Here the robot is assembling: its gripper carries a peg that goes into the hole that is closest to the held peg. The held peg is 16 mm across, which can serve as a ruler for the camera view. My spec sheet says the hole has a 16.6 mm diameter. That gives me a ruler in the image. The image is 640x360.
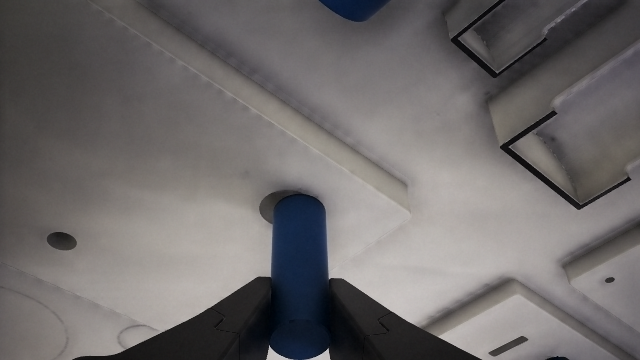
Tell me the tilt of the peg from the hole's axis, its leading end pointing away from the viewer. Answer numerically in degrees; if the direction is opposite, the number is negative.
7
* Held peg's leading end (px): [299, 212]
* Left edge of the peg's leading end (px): [273, 212]
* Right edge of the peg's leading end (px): [325, 213]
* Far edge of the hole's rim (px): [287, 227]
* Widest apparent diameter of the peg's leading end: 53 px
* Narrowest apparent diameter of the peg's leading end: 39 px
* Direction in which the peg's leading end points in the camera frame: [-0.02, -0.63, 0.77]
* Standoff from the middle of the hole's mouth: 1.6 mm
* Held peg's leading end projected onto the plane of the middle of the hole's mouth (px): [299, 208]
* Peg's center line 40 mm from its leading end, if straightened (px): [299, 325]
